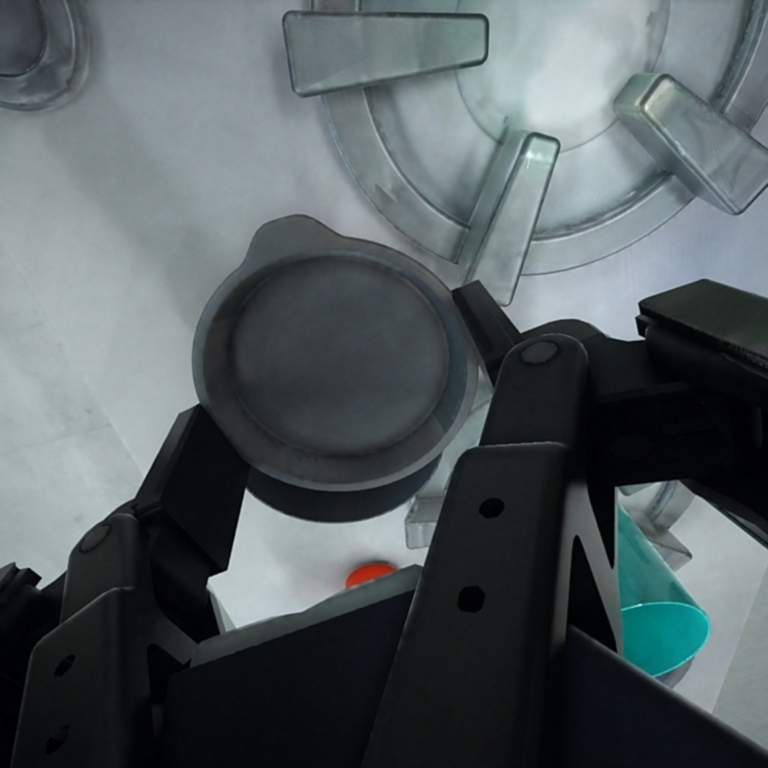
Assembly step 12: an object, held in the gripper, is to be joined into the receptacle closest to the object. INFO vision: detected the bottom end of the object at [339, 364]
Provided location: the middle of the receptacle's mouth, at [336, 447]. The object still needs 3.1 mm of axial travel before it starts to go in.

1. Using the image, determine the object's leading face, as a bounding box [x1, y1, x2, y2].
[222, 249, 453, 456]
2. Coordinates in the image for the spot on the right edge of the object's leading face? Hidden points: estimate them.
[452, 368]
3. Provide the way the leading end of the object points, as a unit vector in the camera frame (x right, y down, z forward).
[-0.04, -0.48, 0.88]
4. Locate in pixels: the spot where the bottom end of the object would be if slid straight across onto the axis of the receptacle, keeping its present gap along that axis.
[336, 454]
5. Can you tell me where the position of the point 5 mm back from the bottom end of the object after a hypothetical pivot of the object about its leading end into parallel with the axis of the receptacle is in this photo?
[338, 374]
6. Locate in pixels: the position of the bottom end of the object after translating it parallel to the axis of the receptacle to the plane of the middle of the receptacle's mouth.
[339, 358]
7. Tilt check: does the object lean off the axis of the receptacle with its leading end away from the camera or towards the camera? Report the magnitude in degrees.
Away, 3 deg
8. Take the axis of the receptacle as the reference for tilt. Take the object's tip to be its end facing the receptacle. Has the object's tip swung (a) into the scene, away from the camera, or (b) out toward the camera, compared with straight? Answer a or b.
a
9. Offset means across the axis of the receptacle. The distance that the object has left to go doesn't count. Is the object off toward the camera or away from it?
toward
